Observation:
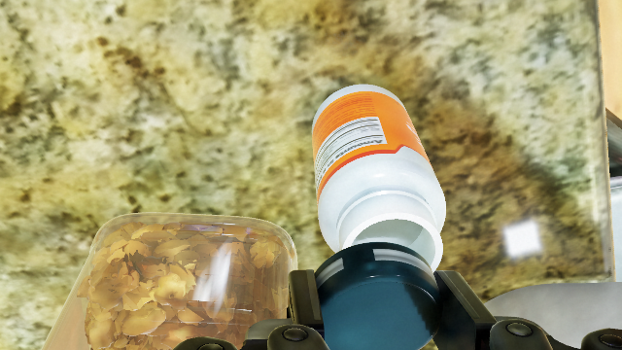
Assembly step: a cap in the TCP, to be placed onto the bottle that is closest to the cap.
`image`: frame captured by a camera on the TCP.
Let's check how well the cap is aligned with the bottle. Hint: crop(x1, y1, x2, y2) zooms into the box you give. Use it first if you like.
crop(210, 60, 500, 350)
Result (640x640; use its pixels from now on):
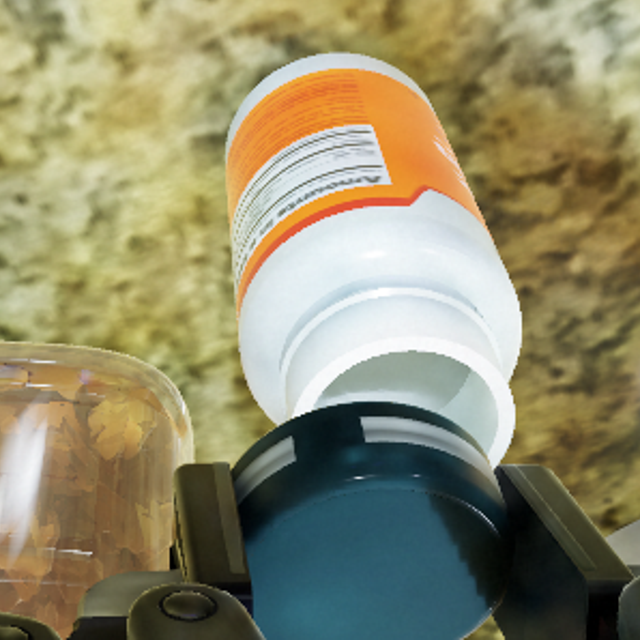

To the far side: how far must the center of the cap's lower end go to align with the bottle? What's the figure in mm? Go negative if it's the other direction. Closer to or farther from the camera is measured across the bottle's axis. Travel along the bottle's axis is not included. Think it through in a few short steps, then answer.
Leading end at [356, 504], bottle at [402, 429]
Gap along the axis ≈ 25.3 mm
Pushed straight on, it lands at [336, 394]
Its miss has a component of 47.6 px to the near side
Scale that way ≈ 4.94 px/mm
Offset = 47.6 / 4.94 = 9.6 mm
Answer: 9.6

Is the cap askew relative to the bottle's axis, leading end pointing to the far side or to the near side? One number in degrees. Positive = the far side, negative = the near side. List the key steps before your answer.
Leading end at [356, 504]
10 mm back along its center line: [367, 559]
If it were straight, that would be at [366, 555]
The difference has a component of 3.7 px to the far side
At about 5.49 px/mm, that's 3.7 / 5.49 = 0.7 mm
Its tail end leans asin(0.7 / 10) = 4° that way, so its leading end points to the near side
Answer: -4
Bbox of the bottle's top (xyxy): [290, 336, 515, 513]
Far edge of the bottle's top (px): [419, 511]
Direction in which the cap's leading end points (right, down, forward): [-0.06, -0.56, 0.83]
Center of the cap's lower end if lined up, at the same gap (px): [430, 541]
